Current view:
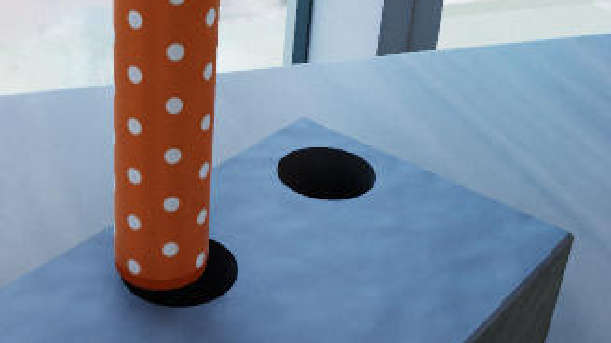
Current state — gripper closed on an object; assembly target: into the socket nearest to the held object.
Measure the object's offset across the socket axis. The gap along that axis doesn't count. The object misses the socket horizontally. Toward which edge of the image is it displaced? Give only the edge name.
left
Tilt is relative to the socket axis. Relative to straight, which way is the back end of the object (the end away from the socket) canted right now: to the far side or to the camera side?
Far side
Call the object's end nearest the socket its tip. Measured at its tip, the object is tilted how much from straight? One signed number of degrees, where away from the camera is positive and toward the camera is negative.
-3°
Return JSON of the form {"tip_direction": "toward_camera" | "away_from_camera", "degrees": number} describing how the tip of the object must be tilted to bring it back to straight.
{"tip_direction": "away_from_camera", "degrees": 3}
